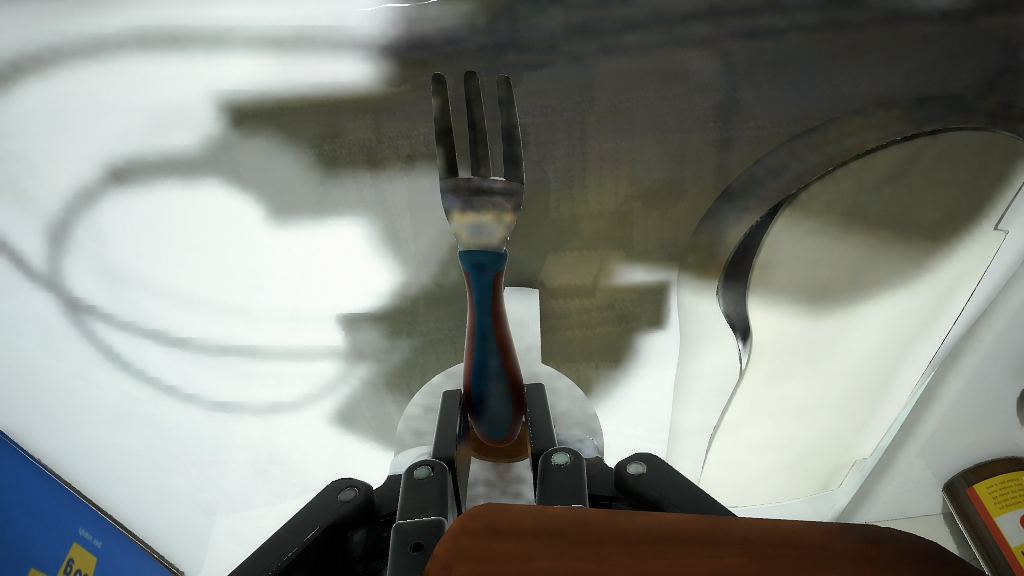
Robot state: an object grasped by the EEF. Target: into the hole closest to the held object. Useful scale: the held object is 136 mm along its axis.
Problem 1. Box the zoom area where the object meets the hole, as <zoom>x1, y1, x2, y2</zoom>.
<zoom>390, 290, 630, 530</zoom>
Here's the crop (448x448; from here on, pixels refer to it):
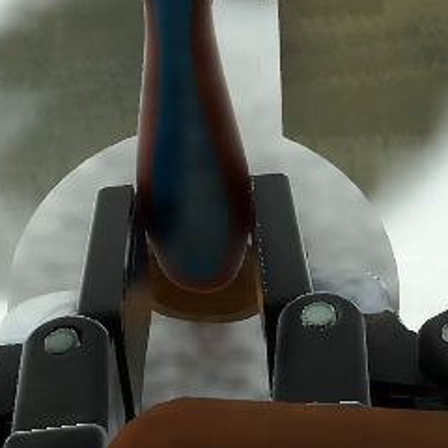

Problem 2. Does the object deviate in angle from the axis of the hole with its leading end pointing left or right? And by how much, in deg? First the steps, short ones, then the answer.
Leading end at (201, 284)
50 mm back along its center line: (188, 107)
If it were straight, that would be at (191, 120)
The difference has a component of 2.4 px left
At about 6.35 px/mm, that's 2.4 / 6.35 = 0.4 mm
Its tail end leans asin(0.4 / 50) = 0° that way
=> 0°

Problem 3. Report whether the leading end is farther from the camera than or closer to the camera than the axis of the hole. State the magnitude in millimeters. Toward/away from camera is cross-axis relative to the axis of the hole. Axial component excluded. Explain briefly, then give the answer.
Leading end at (201, 284), hole at (203, 277)
Gap along the axis ≈ 3.1 mm
Pushed straight in, it lands at (201, 293)
Its miss has a component of 15.7 px closer to the camera
Scale that way ≈ 4.68 px/mm
Offset = 15.7 / 4.68 = 3.4 mm
=> 3.4 mm closer

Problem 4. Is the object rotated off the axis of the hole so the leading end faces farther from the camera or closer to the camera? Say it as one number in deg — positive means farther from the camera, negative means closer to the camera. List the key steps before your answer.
Leading end at (201, 284)
50 mm back along its center line: (188, 107)
If it were straight, that would be at (191, 120)
The difference has a component of 12.7 px farther from the camera
At about 5.01 px/mm, that's 12.7 / 5.01 = 2.5 mm
Its tail end leans asin(2.5 / 50) = 3° that way, so its leading end points closer to the camera
=> -3

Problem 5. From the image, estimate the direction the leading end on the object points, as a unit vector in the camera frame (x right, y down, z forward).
[0.02, 0.73, 0.69]
